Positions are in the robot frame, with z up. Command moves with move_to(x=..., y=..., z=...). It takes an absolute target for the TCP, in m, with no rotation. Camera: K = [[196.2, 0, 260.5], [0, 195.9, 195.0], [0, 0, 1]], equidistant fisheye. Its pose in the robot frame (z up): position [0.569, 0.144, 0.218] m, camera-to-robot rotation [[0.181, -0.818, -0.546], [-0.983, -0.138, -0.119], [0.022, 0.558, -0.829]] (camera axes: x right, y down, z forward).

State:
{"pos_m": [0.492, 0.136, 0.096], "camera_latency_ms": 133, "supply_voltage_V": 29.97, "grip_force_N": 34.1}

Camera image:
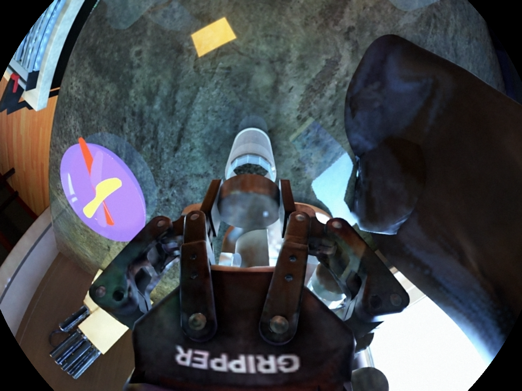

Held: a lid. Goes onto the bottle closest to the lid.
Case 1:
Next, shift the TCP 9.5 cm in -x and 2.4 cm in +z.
move_to(x=0.397, y=0.136, z=0.120)
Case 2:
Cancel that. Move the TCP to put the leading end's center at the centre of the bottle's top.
move_to(x=0.492, y=0.136, z=0.081)
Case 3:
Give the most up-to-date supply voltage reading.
29.97 V
